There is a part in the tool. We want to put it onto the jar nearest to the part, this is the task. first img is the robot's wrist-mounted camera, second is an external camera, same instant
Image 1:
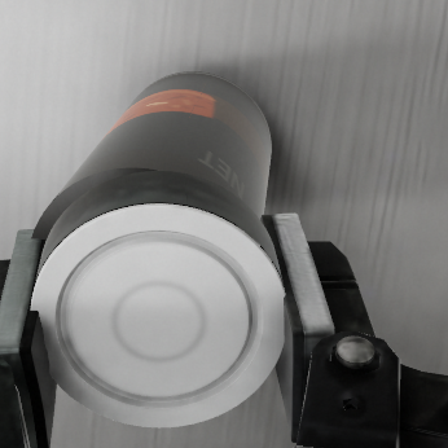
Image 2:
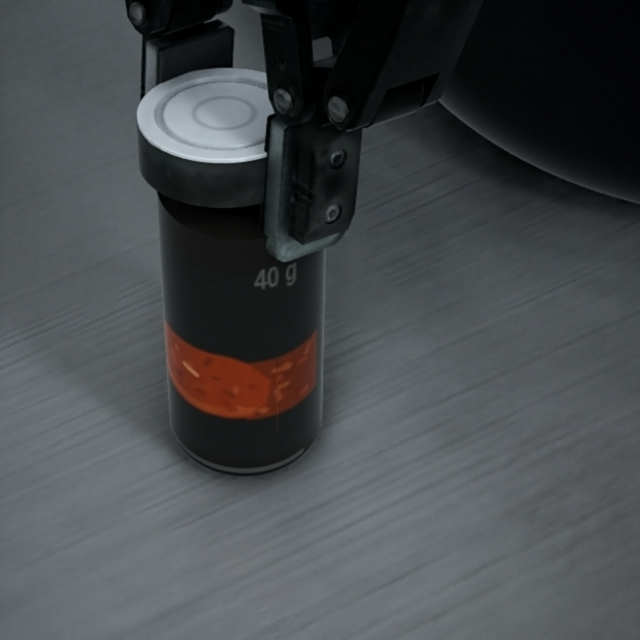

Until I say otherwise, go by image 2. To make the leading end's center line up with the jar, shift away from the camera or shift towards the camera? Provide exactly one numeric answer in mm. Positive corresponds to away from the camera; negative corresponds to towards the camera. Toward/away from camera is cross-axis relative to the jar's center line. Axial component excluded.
-3
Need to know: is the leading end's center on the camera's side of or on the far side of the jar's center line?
far side
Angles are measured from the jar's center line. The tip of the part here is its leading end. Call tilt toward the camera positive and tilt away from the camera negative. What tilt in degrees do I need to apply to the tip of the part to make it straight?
-10.2°
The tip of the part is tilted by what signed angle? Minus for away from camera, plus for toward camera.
+10.2°
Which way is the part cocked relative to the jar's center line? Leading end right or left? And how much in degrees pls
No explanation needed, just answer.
left, 0.5°
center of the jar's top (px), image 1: [138, 279]
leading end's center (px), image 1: [158, 281]
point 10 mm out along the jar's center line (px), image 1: [128, 303]
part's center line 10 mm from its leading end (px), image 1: [158, 313]
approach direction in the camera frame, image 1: [0.16, -0.27, 0.95]
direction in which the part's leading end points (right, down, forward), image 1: [0.01, -0.38, 0.93]
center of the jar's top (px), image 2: [241, 178]
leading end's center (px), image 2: [225, 159]
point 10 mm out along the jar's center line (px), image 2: [240, 146]
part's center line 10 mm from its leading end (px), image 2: [224, 123]
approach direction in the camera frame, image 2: [-0.01, 0.68, 0.73]
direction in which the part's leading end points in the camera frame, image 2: [-0.01, 0.80, 0.60]
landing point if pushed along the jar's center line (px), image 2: [225, 171]
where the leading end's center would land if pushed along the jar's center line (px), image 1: [162, 272]
